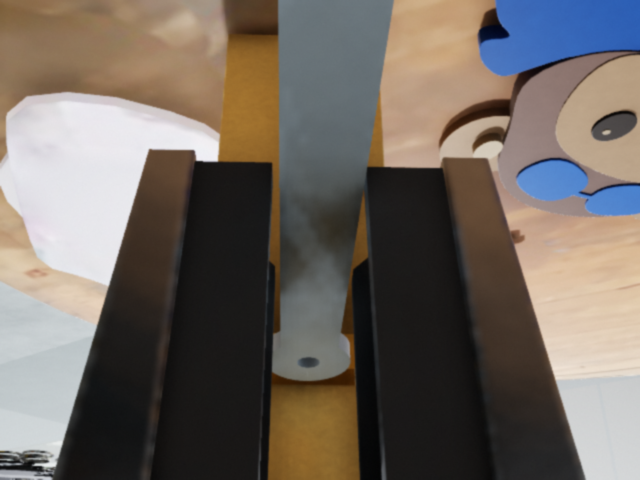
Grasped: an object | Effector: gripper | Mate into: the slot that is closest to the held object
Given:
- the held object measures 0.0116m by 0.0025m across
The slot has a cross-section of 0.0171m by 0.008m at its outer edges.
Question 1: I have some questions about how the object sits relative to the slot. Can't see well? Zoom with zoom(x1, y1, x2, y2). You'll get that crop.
zoom(180, 130, 530, 480)
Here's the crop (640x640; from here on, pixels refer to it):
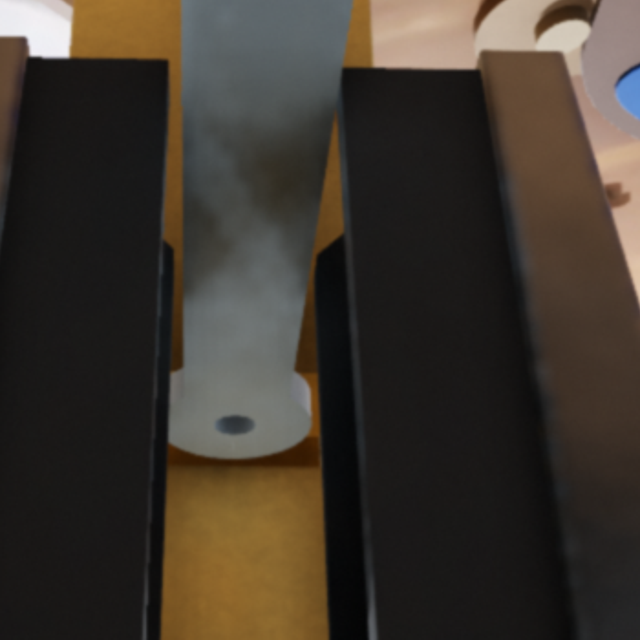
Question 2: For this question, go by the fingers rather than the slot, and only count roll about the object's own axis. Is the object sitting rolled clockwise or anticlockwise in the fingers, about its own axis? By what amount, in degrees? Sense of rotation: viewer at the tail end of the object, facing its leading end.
0 degrees
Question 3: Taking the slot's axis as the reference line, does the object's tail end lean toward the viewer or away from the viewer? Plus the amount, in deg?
8 degrees away
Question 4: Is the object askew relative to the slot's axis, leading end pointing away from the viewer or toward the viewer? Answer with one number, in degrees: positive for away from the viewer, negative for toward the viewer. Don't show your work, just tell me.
-8
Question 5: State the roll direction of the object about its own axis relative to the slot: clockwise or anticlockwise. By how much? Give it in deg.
1 degree anticlockwise
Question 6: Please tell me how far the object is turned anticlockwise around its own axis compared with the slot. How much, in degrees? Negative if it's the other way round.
1
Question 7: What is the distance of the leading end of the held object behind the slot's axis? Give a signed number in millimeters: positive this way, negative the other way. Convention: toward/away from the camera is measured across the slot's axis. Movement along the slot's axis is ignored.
-2.9
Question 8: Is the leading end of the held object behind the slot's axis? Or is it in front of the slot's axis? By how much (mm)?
2.9 mm in front
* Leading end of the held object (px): (232, 444)
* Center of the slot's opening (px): (232, 418)
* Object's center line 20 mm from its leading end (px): (242, 311)
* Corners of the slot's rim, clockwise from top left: (130, 371), (335, 373), (338, 467), (125, 465)
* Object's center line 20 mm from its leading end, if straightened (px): (238, 350)
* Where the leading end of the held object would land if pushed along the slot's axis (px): (231, 453)
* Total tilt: 8 degrees
